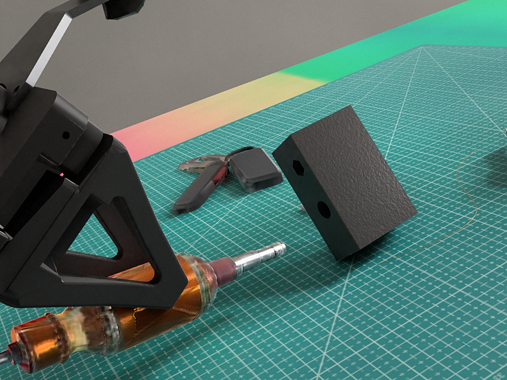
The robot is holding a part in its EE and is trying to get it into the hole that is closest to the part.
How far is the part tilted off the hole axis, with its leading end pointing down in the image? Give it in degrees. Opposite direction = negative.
7
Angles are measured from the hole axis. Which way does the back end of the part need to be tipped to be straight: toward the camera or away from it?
The back end needs to be tipped away from the camera.
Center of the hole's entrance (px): (323, 209)
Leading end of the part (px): (282, 247)
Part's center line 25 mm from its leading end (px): (243, 263)
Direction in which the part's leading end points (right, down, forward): [0.79, -0.26, 0.56]
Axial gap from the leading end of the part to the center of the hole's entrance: 31 mm
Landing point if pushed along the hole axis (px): (328, 220)
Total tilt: 11 deg
